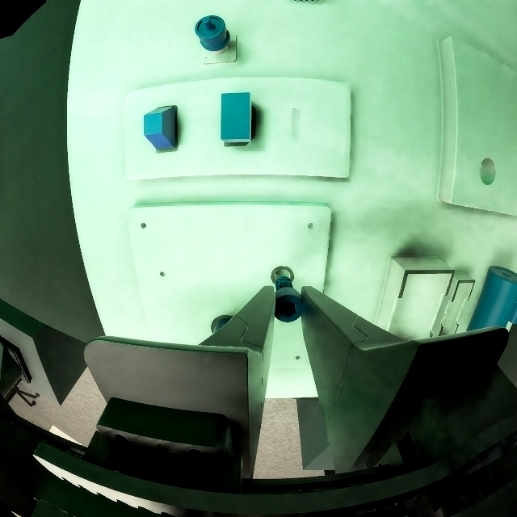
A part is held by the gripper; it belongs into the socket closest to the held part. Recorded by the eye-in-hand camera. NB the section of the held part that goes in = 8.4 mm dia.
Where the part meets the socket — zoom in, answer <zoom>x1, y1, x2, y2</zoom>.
<zoom>220, 260, 320, 360</zoom>
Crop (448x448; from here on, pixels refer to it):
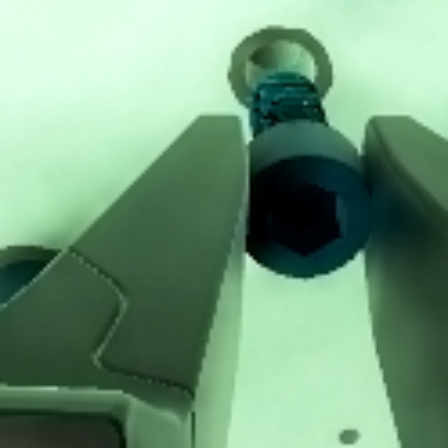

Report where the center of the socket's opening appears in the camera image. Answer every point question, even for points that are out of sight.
[280, 73]

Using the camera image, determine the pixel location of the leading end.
[284, 104]

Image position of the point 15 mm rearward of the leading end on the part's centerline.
[293, 160]

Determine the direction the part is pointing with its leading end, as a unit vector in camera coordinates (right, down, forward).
[0.03, -0.29, 0.96]

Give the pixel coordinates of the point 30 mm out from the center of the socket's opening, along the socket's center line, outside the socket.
[297, 205]

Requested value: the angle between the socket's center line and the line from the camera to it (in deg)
26

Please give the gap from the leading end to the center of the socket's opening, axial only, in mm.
12.2

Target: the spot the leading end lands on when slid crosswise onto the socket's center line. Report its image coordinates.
[286, 120]

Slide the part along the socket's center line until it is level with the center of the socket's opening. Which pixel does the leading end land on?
[278, 57]

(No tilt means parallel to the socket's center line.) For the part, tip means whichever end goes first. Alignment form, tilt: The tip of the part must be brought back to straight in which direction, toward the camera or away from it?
The tip must be brought back 5° toward the camera.

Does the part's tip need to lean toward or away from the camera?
It needs to lean toward the camera.

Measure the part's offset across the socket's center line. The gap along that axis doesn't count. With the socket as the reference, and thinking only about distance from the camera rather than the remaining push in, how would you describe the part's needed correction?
Further from the camera

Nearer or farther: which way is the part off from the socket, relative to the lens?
Nearer
